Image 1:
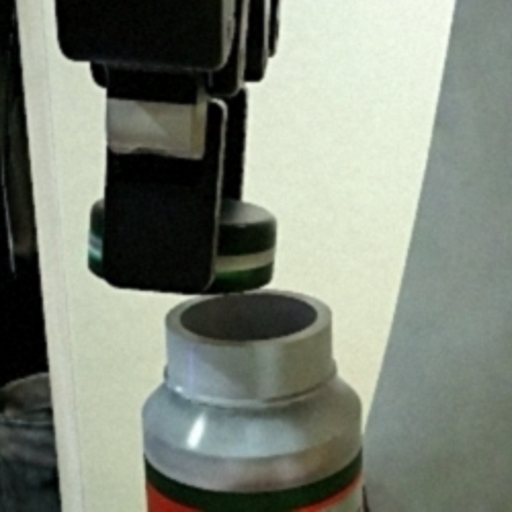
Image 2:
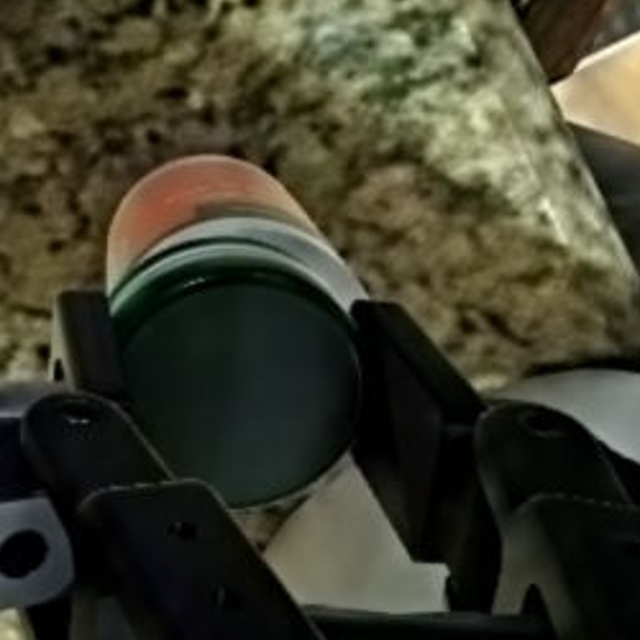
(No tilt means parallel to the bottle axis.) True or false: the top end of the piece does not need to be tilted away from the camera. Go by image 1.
True
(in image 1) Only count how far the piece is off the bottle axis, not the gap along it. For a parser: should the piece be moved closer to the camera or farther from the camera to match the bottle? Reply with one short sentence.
It should be moved farther from the camera.
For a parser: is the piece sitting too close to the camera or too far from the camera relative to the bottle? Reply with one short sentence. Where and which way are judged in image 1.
It is too close to the camera.
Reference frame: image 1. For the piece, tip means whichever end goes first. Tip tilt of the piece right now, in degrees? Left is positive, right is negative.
+6.7°
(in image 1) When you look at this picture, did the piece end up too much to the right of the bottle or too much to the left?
left
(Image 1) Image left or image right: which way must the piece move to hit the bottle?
Image right
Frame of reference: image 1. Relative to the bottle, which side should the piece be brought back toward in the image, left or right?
Right
